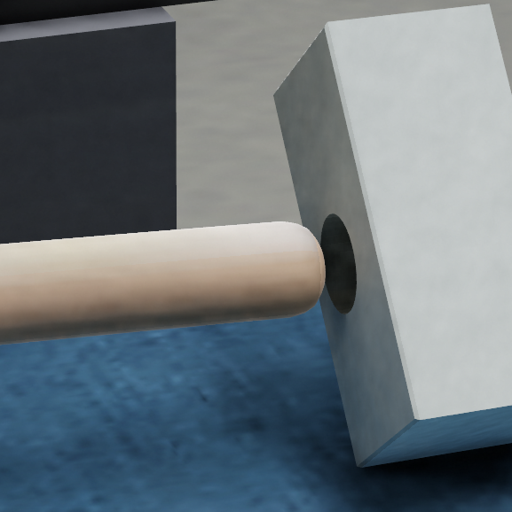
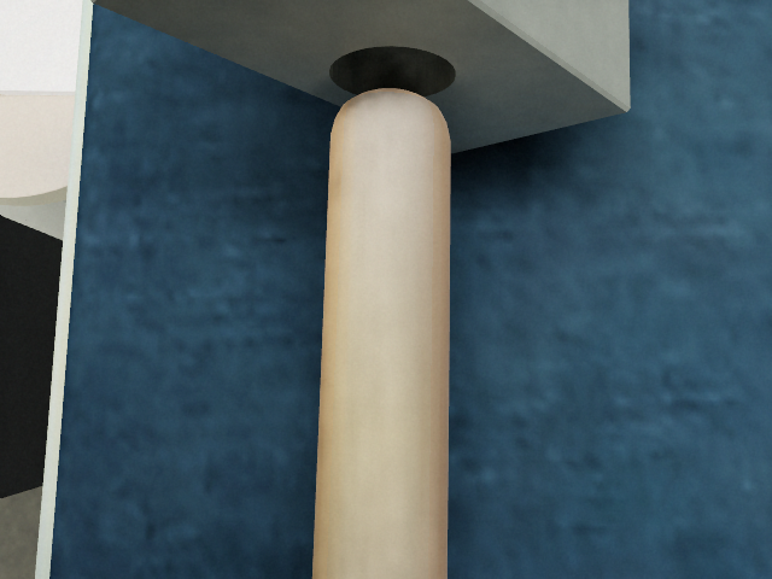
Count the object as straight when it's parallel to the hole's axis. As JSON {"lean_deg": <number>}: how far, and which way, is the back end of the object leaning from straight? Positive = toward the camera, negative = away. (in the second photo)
{"lean_deg": 3}
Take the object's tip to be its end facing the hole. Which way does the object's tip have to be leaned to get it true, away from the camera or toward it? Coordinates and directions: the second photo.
Toward
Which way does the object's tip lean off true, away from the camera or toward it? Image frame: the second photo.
Away
